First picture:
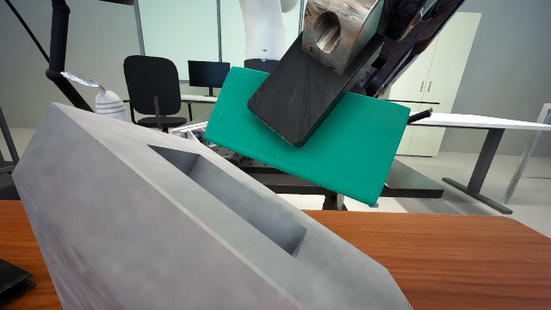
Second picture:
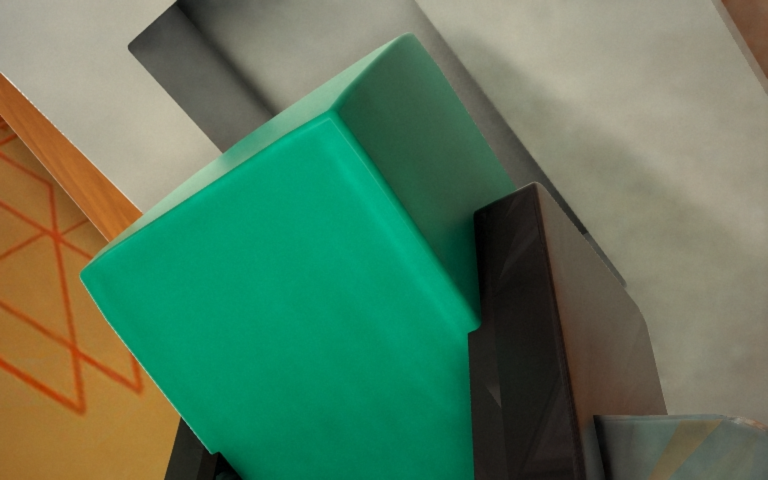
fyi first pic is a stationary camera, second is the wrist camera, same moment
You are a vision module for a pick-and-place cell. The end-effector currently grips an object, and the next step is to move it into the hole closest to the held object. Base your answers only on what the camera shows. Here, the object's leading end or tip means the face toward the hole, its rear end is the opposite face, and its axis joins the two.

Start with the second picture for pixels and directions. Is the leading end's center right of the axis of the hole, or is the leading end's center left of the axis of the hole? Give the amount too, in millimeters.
right, 11 mm
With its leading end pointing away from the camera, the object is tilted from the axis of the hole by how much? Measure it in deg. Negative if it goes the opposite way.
+7
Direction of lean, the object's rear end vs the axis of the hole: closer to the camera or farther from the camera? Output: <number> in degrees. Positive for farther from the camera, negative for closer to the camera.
-7
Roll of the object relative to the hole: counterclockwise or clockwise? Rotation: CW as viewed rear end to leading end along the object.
clockwise
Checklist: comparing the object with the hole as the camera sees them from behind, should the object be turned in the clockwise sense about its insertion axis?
No
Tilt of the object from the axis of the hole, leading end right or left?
right
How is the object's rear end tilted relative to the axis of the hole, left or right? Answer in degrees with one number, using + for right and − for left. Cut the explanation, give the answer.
-8
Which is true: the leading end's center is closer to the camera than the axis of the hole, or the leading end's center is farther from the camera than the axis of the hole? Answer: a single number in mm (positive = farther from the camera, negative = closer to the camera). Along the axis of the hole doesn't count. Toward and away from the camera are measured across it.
+7
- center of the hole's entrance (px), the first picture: (233, 190)
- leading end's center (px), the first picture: (285, 170)
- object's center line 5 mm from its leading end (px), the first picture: (290, 157)
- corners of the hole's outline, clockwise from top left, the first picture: (144, 143), (200, 154), (307, 229), (296, 259)
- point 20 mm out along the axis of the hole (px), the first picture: (259, 145)
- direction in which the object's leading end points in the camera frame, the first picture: [-0.35, 0.93, -0.01]
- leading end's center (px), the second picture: (454, 318)
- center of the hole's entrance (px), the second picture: (386, 172)
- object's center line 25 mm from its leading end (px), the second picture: (405, 457)
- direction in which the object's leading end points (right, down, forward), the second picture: [0.24, -0.41, 0.88]
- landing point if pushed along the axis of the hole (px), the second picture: (462, 236)
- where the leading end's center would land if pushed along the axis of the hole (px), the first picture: (262, 209)
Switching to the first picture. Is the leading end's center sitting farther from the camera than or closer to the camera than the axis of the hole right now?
closer
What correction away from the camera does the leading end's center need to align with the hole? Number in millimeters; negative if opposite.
+1
